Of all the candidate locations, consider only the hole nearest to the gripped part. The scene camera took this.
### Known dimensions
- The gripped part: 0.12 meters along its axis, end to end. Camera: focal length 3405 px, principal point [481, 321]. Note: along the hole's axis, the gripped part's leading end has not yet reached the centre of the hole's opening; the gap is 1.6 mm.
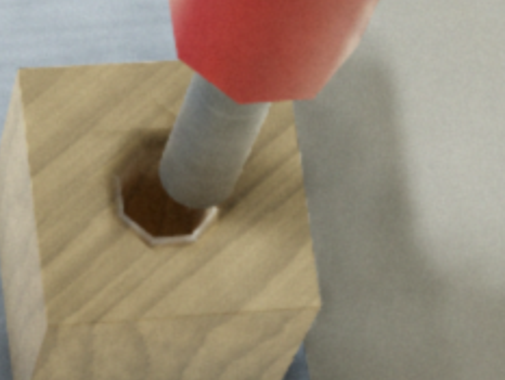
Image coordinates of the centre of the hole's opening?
[169, 187]
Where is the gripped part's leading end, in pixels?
[197, 174]
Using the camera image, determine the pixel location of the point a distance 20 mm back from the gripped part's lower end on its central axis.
[227, 101]
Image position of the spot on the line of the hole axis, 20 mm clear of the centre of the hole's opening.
[195, 117]
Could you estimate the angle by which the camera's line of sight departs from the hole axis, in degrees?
23
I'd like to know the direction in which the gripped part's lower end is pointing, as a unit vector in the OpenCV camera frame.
[-0.23, 0.34, 0.91]
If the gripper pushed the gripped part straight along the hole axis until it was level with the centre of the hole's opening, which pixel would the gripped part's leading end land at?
[195, 179]
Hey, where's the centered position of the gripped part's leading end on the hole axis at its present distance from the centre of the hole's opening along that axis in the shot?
[171, 181]
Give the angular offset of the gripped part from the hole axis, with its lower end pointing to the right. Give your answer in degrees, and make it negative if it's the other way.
0
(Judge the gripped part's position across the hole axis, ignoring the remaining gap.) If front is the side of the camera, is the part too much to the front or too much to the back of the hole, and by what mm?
Too much to the back, 2 mm.
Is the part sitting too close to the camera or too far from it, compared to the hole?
Too far
